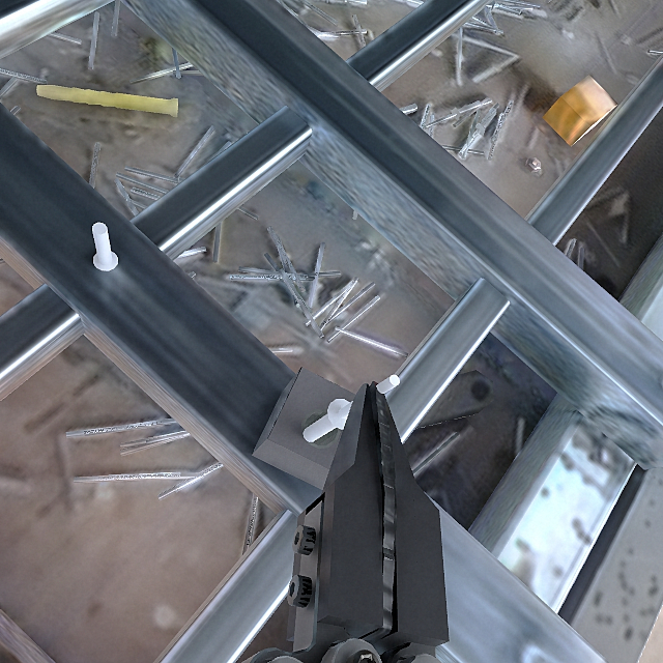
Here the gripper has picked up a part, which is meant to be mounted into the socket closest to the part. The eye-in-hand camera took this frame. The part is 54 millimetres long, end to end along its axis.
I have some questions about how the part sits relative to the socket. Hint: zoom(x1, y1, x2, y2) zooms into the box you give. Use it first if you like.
zoom(260, 390, 370, 500)
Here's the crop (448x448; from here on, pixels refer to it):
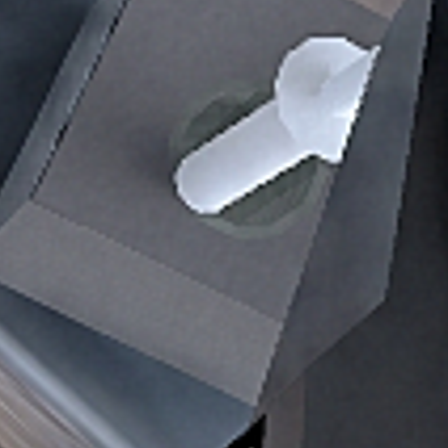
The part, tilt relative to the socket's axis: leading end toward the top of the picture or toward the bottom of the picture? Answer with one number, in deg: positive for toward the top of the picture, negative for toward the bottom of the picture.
-4
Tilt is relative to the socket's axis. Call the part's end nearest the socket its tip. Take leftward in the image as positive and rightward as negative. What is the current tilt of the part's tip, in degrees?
8°
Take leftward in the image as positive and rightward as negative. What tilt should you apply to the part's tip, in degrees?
-8°
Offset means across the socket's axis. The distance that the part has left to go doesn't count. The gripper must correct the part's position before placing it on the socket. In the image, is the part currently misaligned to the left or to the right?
To the left
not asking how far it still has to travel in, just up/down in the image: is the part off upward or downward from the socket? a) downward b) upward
a
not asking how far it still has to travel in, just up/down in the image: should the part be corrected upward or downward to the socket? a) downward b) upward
b
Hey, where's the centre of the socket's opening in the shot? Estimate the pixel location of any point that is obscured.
(249, 157)
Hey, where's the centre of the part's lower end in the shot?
(204, 182)
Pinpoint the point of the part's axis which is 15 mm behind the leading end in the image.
(281, 132)
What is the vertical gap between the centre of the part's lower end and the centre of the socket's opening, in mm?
1.6
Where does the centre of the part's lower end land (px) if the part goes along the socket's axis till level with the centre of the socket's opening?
(200, 185)
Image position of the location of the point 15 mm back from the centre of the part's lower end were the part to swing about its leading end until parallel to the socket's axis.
(253, 144)
